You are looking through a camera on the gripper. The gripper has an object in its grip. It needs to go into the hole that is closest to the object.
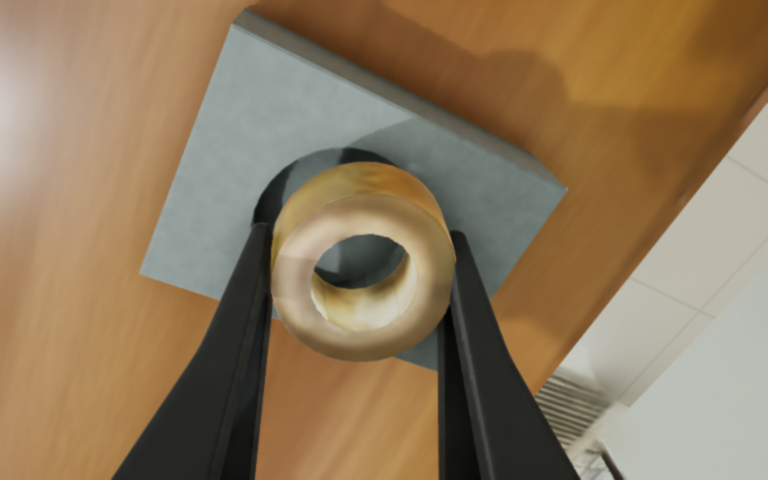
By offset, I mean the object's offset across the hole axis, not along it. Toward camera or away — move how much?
2 mm away from the camera.
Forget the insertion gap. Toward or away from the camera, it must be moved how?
Away from the camera
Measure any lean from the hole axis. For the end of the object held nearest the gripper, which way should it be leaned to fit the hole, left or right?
right
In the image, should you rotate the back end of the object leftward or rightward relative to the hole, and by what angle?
Rightward, 4°
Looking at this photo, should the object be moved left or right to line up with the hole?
It should be moved left.
